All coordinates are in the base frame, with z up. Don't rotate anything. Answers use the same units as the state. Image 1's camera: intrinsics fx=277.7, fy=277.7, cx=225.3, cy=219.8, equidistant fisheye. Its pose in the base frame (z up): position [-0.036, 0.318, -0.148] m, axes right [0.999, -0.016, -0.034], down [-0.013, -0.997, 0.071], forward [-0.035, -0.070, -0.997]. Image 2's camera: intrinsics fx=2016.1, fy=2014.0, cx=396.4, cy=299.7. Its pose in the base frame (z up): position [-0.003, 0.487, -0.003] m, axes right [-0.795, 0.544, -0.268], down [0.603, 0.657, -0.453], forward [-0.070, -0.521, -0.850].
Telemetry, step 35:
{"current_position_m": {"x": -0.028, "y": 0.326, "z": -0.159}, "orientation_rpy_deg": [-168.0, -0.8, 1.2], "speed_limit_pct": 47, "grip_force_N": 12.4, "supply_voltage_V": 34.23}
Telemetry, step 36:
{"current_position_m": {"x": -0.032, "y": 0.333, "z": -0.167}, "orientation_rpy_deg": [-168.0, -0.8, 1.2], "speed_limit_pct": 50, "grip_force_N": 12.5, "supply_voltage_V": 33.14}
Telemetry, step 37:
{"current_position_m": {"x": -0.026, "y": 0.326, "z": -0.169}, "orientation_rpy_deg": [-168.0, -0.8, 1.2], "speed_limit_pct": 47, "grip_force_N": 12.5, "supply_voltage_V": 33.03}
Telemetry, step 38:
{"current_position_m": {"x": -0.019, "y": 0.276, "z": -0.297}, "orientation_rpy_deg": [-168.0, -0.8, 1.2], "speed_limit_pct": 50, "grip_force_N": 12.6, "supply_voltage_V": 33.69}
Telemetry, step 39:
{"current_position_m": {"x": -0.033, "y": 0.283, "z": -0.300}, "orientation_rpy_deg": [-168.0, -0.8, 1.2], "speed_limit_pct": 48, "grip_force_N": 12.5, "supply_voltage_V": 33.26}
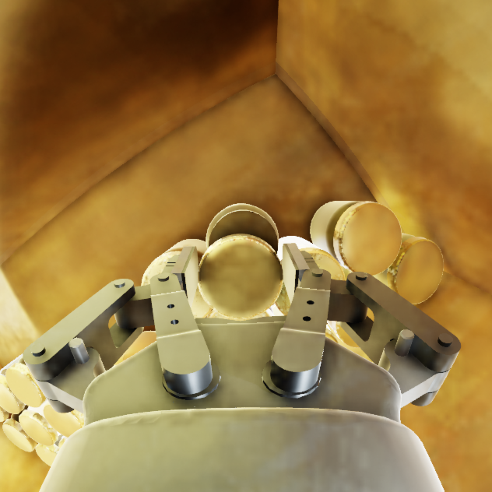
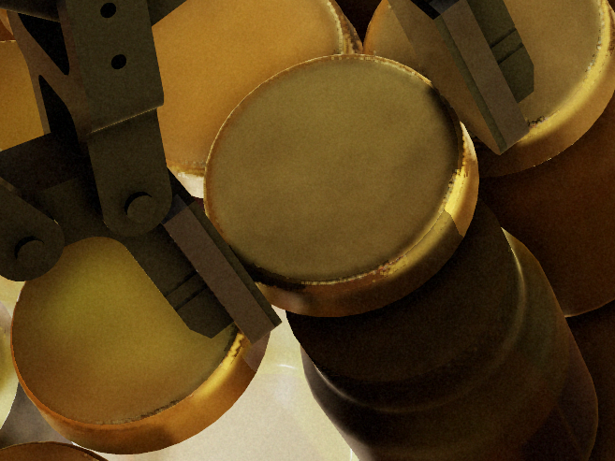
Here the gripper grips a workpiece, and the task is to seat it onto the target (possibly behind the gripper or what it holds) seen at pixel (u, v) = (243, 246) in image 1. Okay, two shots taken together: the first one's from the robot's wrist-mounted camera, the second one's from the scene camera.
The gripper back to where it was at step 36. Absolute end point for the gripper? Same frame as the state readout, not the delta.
{"x": -0.032, "y": 0.333, "z": -0.167}

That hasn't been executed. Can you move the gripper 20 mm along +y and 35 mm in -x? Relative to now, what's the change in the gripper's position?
{"x": -0.035, "y": 0.020, "z": 0.000}

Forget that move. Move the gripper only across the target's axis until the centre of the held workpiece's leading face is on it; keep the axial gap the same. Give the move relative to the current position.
{"x": 0.002, "y": 0.017, "z": 0.000}
